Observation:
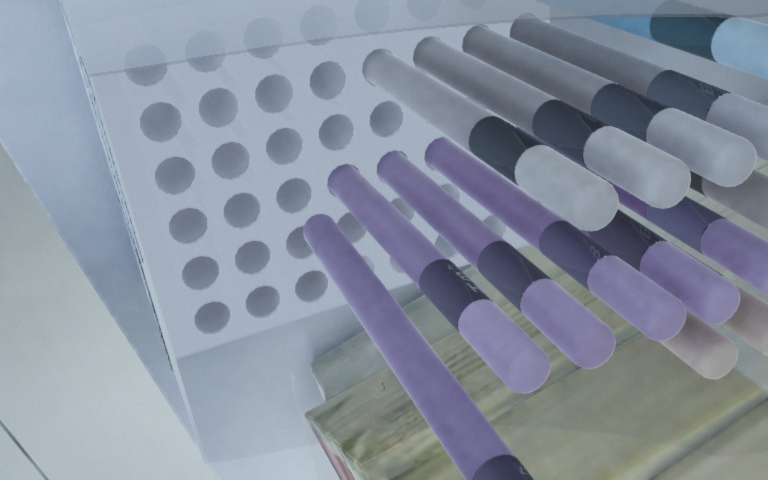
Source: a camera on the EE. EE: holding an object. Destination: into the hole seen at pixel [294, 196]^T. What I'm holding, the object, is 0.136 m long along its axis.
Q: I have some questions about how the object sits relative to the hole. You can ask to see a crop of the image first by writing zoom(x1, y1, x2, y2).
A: zoom(220, 160, 370, 310)
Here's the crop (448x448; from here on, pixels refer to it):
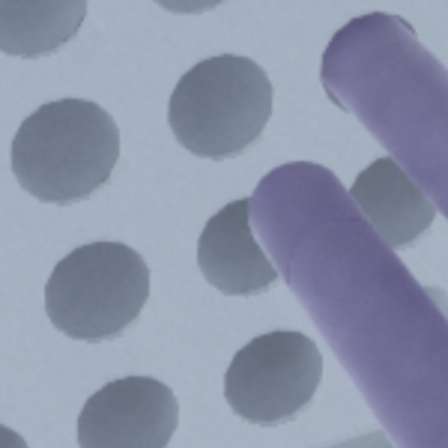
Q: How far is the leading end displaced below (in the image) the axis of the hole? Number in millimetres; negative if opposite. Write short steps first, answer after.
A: Leading end at [292, 201], hole at [222, 108]
Gap along the axis ≈ 8.7 mm
Pushed straight in, it lands at [261, 162]
Its miss has a component of 59.8 px down in the image
Scale that way ≈ 10.7 px/mm
Offset = 59.8 / 10.7 = 5.6 mm
Answer: 5.6
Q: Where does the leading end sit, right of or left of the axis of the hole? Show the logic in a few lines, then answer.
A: Leading end at [292, 201], hole at [222, 108]
Gap along the axis ≈ 8.7 mm
Pushed straight in, it lands at [261, 162]
Its miss has a component of 36.0 px right
Scale that way ≈ 11.32 px/mm
Offset = 36.0 / 11.32 = 3.2 mm
Answer: right
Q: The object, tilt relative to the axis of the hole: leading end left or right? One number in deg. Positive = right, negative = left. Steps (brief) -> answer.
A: Leading end at [292, 201]
30 mm back along its center line: [407, 362]
If it were straight, that would be at [417, 360]
The difference has a component of 10.1 px left
At about 12.88 px/mm, that's 10.1 / 12.88 = 0.8 mm
Its back end leans asin(0.8 / 30) = 2° that way, so its leading end points right
Answer: 2
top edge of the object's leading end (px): [290, 155]
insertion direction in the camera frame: [-0.37, -0.40, 0.84]
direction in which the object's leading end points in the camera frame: [-0.35, -0.41, 0.84]
